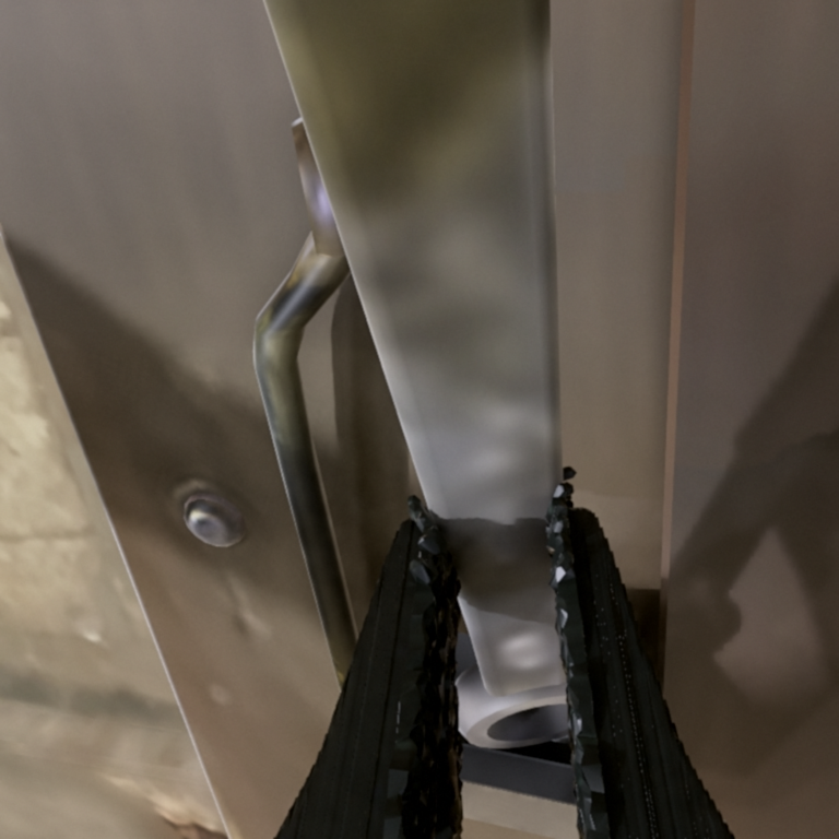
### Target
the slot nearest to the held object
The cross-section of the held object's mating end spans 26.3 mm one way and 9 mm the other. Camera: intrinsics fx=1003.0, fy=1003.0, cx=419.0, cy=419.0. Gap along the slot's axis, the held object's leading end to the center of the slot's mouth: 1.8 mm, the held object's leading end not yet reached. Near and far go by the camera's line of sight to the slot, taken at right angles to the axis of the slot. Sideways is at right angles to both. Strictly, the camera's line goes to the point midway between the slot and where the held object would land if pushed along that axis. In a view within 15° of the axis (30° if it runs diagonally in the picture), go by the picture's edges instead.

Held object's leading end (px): (535, 720)
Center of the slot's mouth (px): (510, 724)
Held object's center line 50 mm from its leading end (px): (514, 613)
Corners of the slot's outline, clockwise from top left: (445, 685), (588, 712), (579, 767), (433, 737)
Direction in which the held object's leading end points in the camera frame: [0.15, 0.55, 0.82]
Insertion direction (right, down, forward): [0.21, 0.52, 0.83]
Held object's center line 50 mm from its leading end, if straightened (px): (494, 621)
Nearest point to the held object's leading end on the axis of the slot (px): (508, 722)
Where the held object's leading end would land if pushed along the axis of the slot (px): (536, 722)

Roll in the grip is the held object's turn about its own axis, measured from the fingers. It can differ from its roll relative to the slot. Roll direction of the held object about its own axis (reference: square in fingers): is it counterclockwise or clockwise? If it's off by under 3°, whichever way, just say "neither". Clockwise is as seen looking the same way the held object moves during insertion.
Counterclockwise

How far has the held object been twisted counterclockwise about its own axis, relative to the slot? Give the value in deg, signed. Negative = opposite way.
24.4

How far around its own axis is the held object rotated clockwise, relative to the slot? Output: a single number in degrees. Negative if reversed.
-24.4

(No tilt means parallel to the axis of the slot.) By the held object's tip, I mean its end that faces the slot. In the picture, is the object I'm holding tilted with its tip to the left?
Yes

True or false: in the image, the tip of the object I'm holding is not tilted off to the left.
False

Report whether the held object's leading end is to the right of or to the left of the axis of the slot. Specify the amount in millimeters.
Right, 5 mm
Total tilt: 3.5°
